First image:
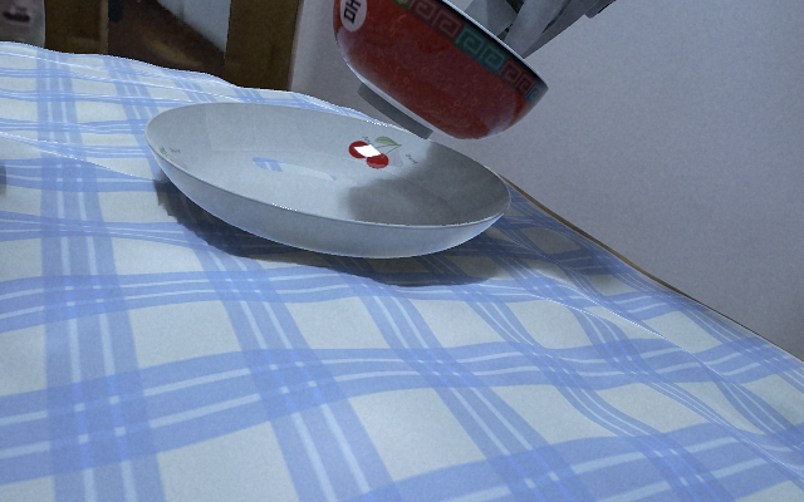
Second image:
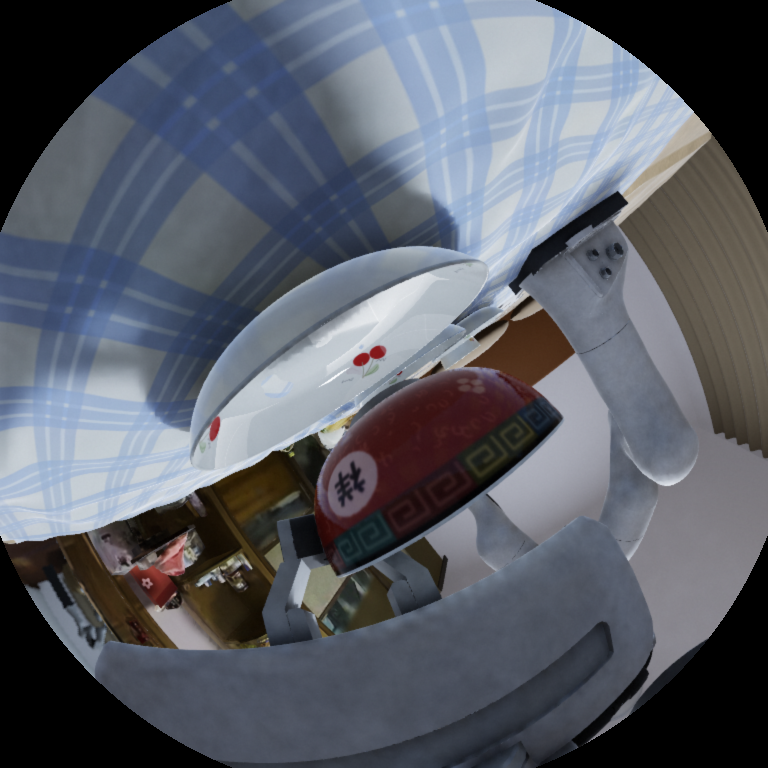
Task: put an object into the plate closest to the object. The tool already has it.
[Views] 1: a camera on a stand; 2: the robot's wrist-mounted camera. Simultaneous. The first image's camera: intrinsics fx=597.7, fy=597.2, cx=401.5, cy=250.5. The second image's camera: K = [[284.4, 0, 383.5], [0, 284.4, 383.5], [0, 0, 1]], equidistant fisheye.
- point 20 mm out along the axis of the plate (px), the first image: (344, 115)
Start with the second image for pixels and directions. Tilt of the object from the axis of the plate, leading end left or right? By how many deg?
1 deg right
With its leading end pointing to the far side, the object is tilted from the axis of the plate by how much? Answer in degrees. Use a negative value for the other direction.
22
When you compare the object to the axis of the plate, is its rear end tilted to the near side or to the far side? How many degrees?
22 deg to the near side
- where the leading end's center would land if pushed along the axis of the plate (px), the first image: (382, 163)
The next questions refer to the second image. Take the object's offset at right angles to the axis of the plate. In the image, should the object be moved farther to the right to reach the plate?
No
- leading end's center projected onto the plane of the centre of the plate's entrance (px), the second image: (358, 365)
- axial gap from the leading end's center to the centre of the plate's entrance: 26 mm
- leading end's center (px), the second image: (389, 409)
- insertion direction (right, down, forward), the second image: [-0.57, -0.82, 0.08]
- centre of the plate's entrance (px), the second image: (349, 380)
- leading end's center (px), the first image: (392, 115)
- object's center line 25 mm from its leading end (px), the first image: (420, 73)
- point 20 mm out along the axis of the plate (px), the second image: (369, 409)
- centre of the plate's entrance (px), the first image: (337, 152)
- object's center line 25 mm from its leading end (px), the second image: (418, 451)
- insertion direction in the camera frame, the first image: [-0.22, 0.89, 0.40]
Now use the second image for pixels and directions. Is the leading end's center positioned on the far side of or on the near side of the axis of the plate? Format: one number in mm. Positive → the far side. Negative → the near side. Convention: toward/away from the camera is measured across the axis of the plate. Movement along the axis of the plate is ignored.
-23
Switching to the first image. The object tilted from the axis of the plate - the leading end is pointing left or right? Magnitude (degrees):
22 deg left
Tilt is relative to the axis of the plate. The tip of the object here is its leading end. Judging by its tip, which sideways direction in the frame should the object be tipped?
Right
